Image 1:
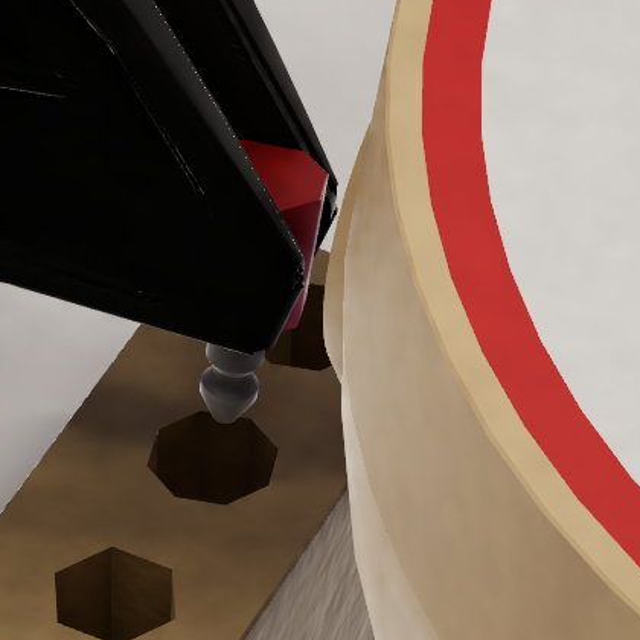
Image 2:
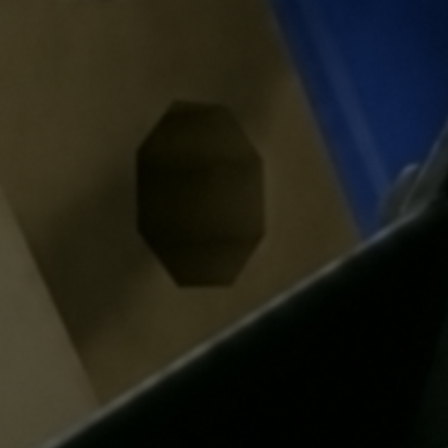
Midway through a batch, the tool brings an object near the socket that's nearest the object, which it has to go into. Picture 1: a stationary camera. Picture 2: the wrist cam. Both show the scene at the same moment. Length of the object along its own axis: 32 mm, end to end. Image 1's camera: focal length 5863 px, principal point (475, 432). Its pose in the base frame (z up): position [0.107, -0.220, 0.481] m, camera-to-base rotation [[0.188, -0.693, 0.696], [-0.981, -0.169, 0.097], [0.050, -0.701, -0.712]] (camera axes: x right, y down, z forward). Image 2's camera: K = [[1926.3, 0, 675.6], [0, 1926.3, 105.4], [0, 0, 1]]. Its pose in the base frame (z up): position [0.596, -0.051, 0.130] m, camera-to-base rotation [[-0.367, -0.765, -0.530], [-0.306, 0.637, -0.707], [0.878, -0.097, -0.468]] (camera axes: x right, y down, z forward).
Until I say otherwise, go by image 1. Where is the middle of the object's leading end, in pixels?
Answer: (223, 418)
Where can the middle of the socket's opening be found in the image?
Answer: (212, 457)
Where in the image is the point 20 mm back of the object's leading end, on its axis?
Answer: (250, 263)
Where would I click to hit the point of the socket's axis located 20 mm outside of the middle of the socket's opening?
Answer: (216, 322)
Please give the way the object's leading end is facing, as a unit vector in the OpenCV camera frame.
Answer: [-0.16, 0.78, 0.60]
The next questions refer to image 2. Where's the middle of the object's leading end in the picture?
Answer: (386, 219)
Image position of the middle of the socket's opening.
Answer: (203, 194)
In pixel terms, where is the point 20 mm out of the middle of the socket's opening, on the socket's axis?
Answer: (434, 171)
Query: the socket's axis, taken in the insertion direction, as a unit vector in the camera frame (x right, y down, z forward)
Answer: [-0.88, 0.10, 0.47]
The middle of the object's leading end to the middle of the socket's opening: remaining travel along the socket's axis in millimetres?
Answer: 11.9 mm
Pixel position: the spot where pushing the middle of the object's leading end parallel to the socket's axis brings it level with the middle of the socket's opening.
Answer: (254, 230)
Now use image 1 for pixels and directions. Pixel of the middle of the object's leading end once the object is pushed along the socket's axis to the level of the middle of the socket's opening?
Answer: (221, 497)
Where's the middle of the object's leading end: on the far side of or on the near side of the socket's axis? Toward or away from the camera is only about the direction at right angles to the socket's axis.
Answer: Near side
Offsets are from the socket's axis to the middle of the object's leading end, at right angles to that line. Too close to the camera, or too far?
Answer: Too close.
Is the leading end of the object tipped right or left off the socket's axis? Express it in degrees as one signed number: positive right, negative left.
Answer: -7
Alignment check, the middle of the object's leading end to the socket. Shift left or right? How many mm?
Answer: 1.0 mm left
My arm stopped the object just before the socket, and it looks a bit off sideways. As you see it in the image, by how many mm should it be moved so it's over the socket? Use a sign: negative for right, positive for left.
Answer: +1.0 mm
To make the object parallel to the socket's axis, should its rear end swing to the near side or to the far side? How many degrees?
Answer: 8° to the near side
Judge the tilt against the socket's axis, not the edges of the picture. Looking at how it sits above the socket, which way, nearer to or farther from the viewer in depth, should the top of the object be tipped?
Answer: Toward the viewer
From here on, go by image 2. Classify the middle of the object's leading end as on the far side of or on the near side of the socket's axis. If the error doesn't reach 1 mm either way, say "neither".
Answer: Far side
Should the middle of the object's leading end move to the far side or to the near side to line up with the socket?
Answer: Near side
